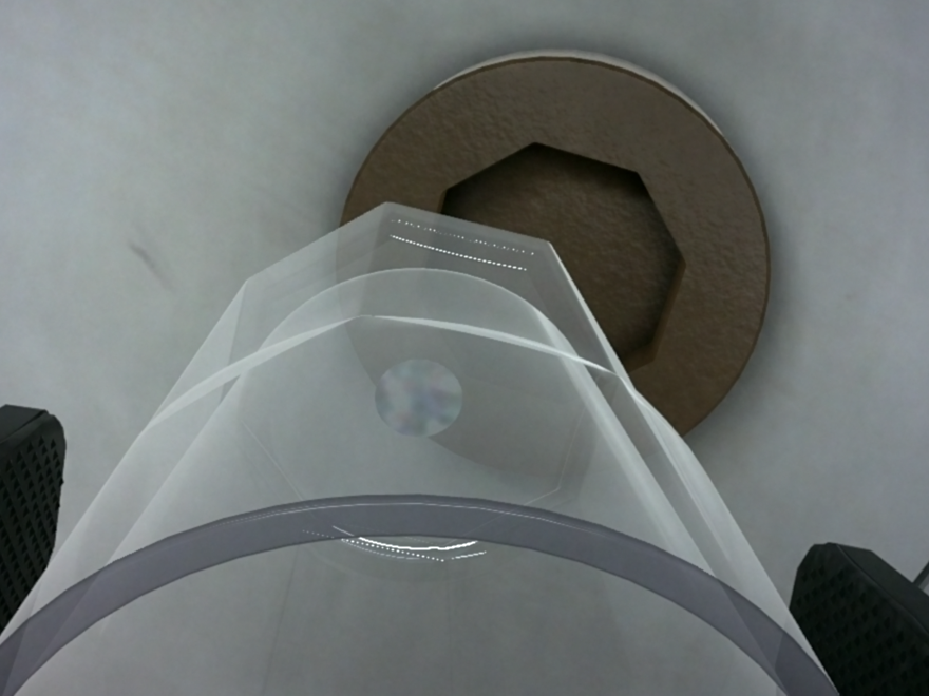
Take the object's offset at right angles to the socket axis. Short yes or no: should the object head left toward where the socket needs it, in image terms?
No
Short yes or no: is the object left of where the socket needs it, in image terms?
Yes
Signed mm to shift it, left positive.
-11.7 mm
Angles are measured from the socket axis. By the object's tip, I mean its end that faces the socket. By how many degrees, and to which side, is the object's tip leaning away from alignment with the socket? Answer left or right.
7.5 degrees, left
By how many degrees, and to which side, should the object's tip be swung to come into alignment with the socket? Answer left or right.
7.5 degrees, right
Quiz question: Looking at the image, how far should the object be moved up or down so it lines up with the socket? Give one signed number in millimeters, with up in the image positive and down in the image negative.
-9.2 mm
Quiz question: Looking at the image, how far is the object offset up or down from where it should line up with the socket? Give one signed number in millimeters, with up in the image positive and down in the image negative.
+9.2 mm
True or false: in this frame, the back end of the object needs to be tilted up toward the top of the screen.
True
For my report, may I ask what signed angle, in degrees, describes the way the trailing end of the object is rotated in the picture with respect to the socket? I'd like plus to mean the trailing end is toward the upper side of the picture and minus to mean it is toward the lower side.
-8.0°
